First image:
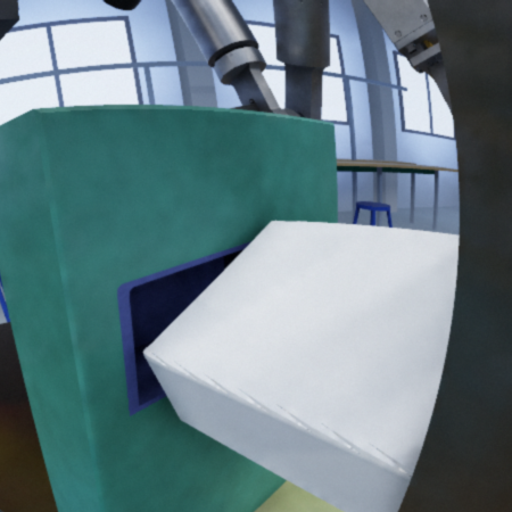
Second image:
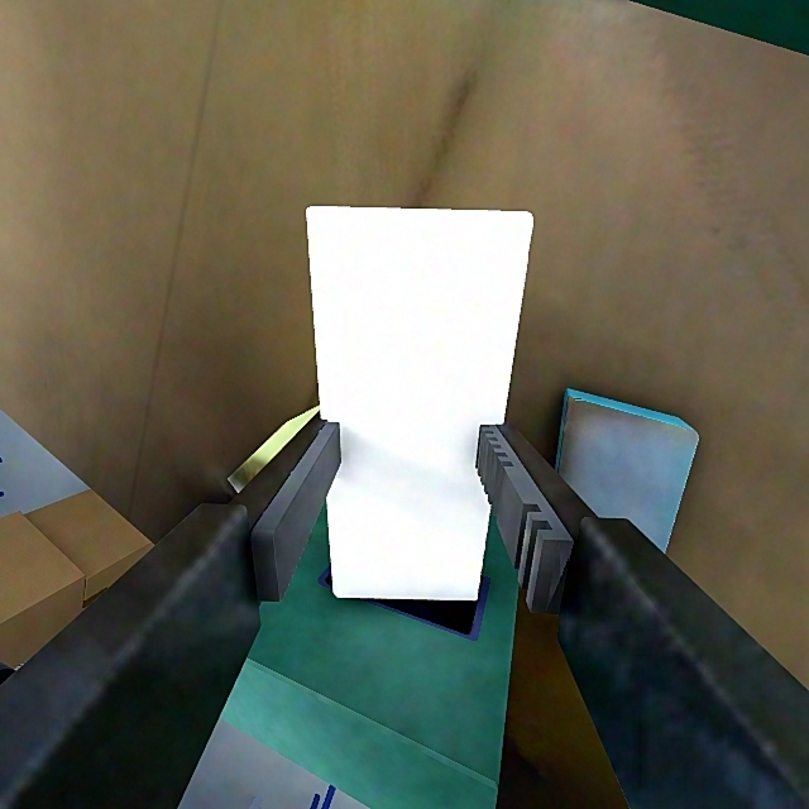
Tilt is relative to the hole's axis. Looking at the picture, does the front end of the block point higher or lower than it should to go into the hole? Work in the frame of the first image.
lower

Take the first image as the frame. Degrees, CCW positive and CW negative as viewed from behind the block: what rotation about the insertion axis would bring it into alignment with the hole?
-22°

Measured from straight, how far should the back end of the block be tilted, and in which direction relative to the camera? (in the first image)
4°, away from the camera

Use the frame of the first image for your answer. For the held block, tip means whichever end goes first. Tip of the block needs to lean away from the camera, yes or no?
No

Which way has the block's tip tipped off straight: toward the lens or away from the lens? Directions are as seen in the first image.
Away from the lens, by 4°.
